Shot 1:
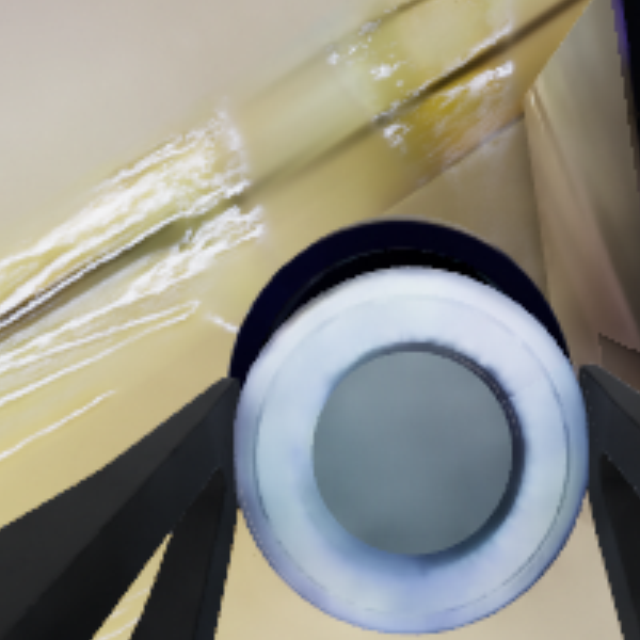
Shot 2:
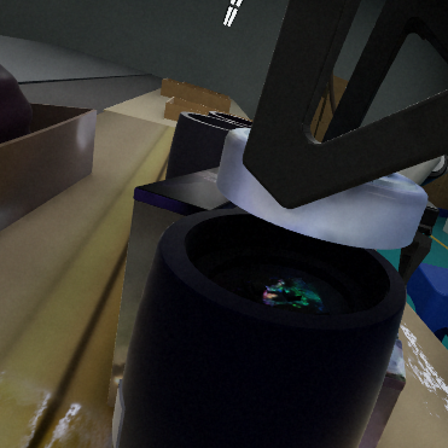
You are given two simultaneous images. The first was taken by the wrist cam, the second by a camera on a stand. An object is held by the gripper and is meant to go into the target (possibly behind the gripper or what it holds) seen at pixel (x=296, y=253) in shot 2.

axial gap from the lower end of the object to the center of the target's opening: 17.0 mm
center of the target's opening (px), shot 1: (399, 395)
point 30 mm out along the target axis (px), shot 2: (323, 162)
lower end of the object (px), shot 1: (411, 428)
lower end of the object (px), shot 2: (321, 205)
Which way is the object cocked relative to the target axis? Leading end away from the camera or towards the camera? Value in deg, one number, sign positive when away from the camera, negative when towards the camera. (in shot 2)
-1
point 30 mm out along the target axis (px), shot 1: (395, 434)
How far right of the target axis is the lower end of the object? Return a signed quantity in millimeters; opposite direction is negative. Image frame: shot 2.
3.0
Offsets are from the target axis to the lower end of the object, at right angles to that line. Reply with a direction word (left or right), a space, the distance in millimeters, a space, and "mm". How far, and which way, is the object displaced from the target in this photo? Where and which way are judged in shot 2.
right 3.0 mm
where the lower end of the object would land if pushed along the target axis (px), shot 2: (306, 253)
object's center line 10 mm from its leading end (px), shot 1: (411, 444)
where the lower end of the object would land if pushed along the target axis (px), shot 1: (411, 406)
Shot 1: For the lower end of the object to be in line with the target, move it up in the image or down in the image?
up
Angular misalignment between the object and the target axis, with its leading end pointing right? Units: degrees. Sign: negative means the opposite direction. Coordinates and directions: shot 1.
-1
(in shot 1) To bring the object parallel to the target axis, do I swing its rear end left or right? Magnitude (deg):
left, 1 deg
